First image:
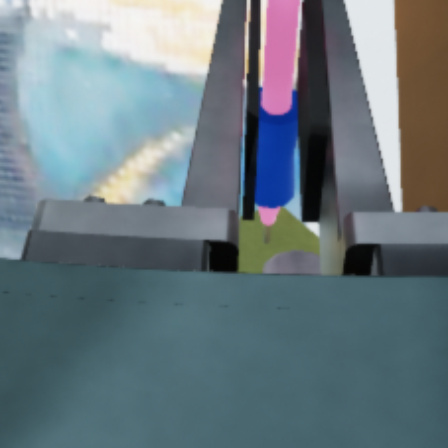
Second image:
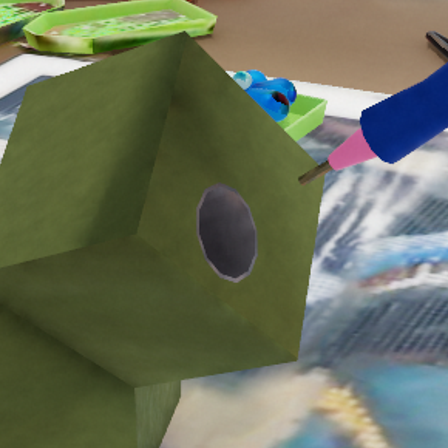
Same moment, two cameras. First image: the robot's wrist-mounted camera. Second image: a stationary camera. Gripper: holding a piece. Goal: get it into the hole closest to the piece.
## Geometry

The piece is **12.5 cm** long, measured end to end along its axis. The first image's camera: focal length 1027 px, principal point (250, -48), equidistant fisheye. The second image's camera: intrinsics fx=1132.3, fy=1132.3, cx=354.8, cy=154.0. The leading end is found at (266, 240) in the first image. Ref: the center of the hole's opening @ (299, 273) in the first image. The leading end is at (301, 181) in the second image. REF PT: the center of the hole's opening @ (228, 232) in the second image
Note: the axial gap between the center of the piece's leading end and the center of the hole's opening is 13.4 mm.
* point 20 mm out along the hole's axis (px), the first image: (305, 210)
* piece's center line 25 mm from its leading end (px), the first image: (271, 171)
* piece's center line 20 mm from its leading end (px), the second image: (385, 133)
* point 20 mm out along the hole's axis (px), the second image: (319, 210)
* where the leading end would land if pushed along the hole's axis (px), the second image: (243, 196)
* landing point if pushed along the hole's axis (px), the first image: (263, 282)
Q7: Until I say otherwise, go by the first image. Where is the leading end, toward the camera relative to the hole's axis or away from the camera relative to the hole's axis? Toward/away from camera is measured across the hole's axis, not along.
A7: toward
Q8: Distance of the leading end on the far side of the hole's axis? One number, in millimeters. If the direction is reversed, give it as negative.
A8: -4.2
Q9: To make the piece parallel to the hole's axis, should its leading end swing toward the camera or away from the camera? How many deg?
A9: toward, 13°
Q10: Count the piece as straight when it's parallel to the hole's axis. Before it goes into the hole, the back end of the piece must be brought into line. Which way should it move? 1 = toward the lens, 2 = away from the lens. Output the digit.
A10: 2
